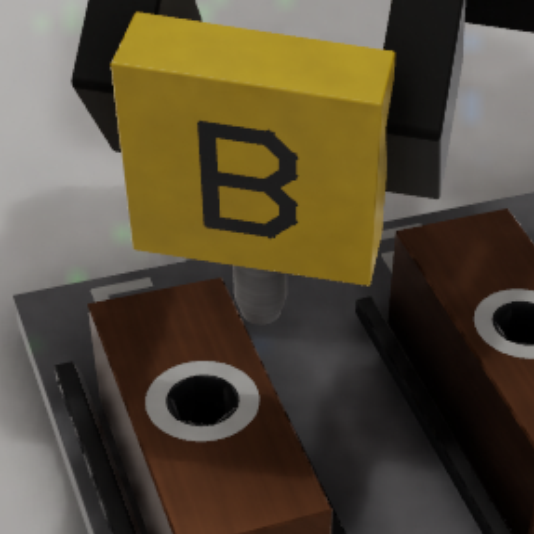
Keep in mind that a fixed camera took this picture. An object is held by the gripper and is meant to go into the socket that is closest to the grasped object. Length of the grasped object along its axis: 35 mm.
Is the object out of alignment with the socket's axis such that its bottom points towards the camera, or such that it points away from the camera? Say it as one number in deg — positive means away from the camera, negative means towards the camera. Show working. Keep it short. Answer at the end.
If it were straight, the object would be seen about 48° from end-on
It's seen about 44° from end-on
Its top leans 48 - 44 = 4° towards the camera, so its bottom points away from the camera
=> 4

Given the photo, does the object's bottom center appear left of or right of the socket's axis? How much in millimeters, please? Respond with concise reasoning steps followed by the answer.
Bottom at [260, 312], socket at [202, 399]
Gap along the axis ≈ 15.3 mm
Pushed straight in, it lands at [261, 403]
Its miss has a component of 58.8 px right
Scale that way ≈ 8.12 px/mm
Offset = 58.8 / 8.12 = 7.2 mm
=> 7.2 mm right
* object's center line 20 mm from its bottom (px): [258, 178]
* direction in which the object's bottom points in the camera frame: [-0.10, 0.63, 0.77]
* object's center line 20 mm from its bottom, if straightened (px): [260, 170]
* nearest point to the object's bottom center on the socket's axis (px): [197, 307]
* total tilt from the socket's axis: 4°
